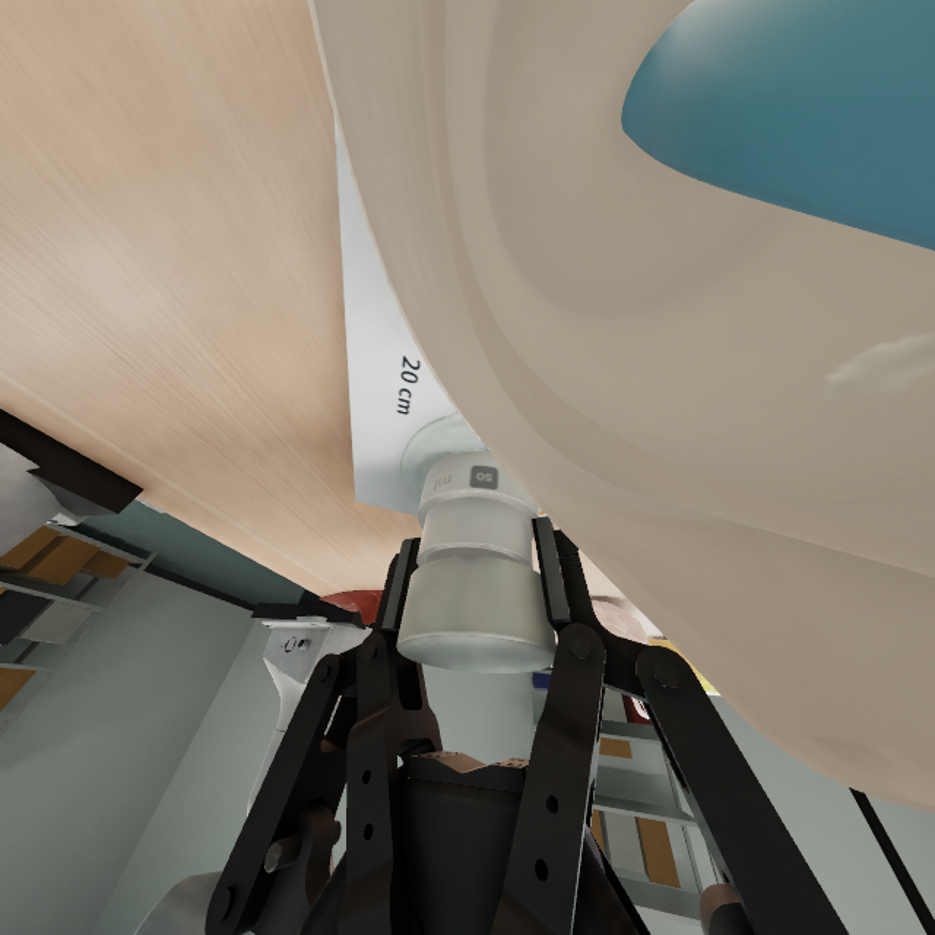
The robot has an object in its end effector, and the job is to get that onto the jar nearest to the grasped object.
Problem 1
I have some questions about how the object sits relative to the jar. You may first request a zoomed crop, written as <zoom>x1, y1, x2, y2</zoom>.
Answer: <zoom>390, 490, 580, 680</zoom>
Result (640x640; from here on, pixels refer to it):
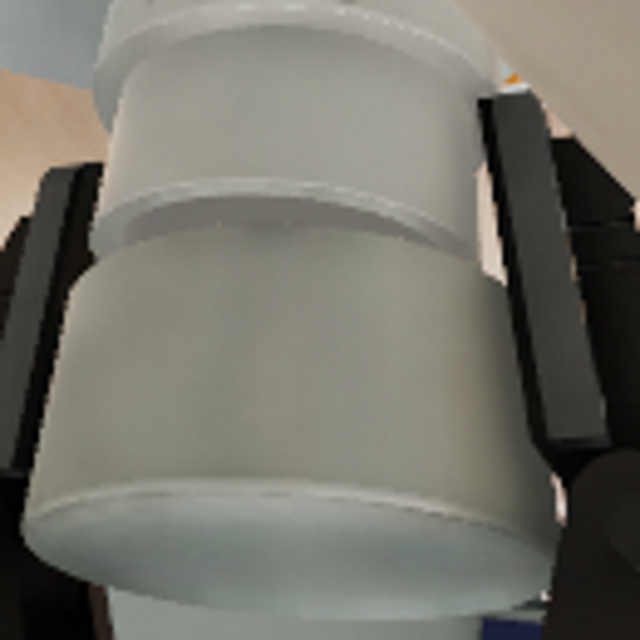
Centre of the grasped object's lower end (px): (296, 333)
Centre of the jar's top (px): (283, 270)
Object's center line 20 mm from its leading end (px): (289, 532)
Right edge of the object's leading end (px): (527, 349)
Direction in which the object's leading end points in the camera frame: [0.06, -0.71, 0.71]
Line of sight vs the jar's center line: 69.4°
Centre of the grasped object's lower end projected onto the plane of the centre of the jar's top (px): (299, 297)
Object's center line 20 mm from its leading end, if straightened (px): (283, 535)
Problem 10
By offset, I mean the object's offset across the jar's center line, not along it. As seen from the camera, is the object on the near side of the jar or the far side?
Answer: far
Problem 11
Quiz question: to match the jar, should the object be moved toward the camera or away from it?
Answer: Toward it
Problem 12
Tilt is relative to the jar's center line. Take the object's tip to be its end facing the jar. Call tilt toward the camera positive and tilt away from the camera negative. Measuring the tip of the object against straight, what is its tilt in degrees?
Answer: -4.2°
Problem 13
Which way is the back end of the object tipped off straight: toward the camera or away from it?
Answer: The back end is tipped toward the camera.
